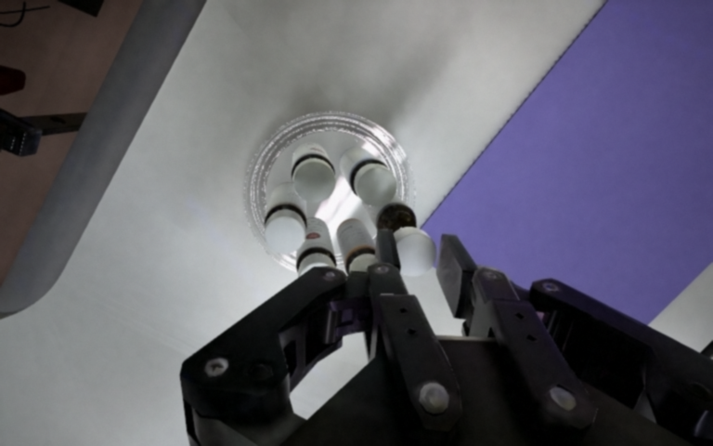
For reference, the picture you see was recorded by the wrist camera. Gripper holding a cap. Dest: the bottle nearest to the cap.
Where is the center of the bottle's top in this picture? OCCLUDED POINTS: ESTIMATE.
[401, 229]

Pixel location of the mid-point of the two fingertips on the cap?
[412, 250]

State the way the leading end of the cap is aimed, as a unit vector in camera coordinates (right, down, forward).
[-0.10, -0.23, 0.97]

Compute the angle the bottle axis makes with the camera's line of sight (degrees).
25°

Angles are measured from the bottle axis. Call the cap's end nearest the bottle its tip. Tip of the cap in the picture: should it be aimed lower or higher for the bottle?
higher

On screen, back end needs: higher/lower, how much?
Lower, 6°

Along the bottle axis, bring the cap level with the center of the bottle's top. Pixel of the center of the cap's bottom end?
[394, 228]

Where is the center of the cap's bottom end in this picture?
[407, 246]

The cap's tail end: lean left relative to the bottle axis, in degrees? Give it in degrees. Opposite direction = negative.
3

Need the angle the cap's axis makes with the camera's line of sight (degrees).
22°

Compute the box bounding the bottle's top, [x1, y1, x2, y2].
[385, 213, 416, 244]
